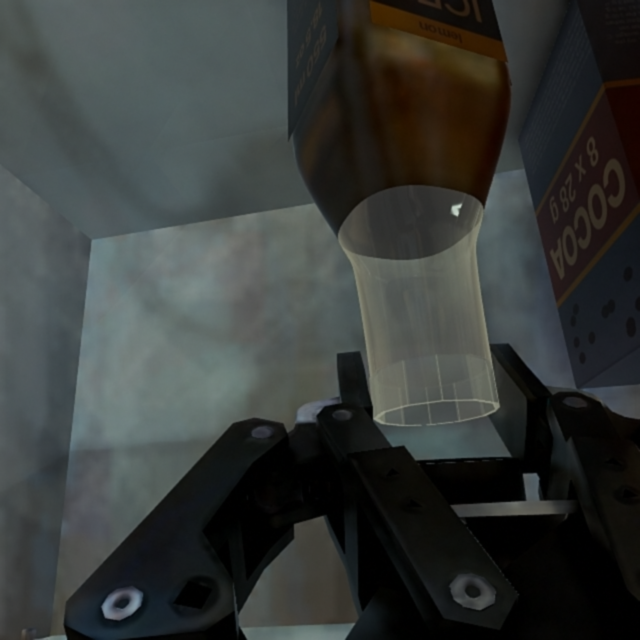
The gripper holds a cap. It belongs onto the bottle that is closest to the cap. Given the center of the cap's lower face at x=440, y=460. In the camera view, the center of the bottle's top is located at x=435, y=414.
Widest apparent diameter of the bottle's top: 128 px
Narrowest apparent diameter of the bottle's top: 23 px
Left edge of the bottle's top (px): x=373, y=420
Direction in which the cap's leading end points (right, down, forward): [-0.05, -0.97, 0.23]
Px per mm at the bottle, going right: 3.6
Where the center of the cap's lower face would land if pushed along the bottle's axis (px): x=434, y=412
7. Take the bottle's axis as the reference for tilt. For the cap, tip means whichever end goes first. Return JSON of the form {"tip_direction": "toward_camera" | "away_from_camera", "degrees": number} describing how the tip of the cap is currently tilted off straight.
{"tip_direction": "toward_camera", "degrees": 8}
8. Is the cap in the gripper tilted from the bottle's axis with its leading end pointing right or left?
Right
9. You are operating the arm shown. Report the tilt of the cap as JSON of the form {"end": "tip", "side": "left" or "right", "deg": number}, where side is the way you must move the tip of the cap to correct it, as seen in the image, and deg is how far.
{"end": "tip", "side": "left", "deg": 2}
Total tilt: 8°
